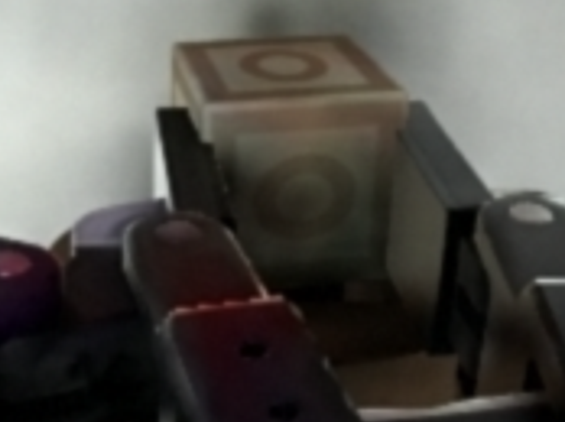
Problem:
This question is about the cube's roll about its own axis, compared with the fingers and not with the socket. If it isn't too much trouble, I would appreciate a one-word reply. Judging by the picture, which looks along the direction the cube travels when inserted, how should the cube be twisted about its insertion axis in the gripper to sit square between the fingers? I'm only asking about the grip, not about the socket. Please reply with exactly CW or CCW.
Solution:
CW
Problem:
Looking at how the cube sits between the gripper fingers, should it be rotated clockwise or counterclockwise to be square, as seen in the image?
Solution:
Clockwise
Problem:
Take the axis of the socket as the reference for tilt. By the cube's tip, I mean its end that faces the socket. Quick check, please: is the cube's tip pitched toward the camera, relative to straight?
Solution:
No
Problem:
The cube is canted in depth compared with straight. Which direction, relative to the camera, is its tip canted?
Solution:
Away from the camera
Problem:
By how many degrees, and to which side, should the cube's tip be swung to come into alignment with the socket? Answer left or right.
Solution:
2 degrees, left
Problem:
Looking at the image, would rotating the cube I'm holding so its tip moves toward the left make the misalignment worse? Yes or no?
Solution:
No
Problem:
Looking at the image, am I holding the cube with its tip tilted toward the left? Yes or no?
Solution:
No
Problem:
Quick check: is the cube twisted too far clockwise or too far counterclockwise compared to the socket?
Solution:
counterclockwise
